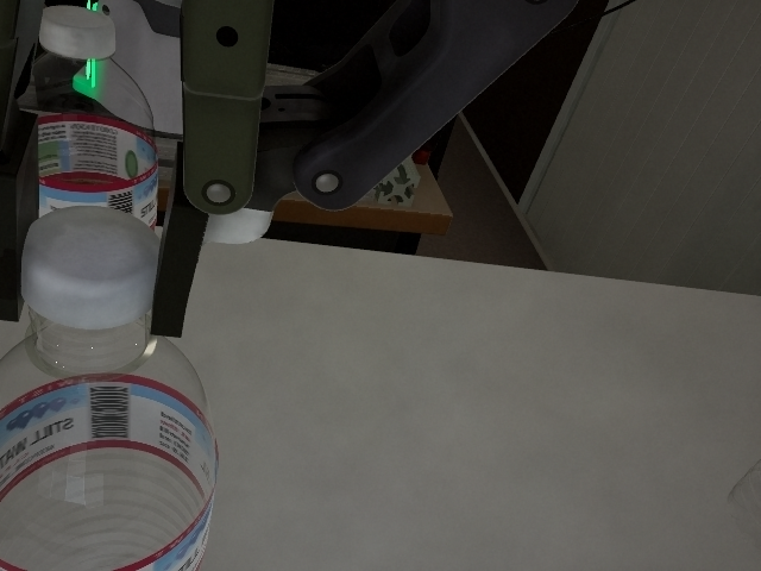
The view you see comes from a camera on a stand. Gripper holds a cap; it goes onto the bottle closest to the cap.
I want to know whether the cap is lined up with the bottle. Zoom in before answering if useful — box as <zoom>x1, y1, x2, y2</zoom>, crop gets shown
<zoom>0, 210, 210, 420</zoom>
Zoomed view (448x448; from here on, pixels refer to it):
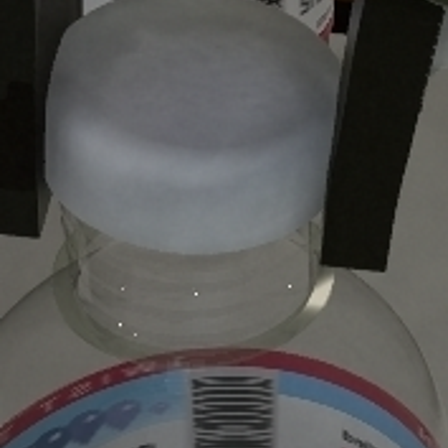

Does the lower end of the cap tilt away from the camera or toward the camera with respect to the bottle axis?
away

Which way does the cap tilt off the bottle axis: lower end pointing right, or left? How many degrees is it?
4° left

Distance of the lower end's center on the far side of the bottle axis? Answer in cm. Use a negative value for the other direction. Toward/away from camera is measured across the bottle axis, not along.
0.2

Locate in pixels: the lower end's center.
[197, 155]

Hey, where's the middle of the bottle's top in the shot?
[196, 197]

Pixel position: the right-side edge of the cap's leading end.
[342, 158]

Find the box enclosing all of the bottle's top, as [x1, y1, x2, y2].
[74, 128, 311, 273]

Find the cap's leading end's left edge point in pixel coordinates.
[39, 151]

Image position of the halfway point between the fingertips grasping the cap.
[196, 174]

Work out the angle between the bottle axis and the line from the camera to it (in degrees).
48

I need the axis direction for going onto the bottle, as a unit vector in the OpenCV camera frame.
[-0.25, 0.76, 0.59]

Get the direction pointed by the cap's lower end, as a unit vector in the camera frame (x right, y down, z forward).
[-0.33, 0.72, 0.61]

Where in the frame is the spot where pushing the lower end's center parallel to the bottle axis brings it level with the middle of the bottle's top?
[198, 183]

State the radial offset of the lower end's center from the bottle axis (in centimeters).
0.2
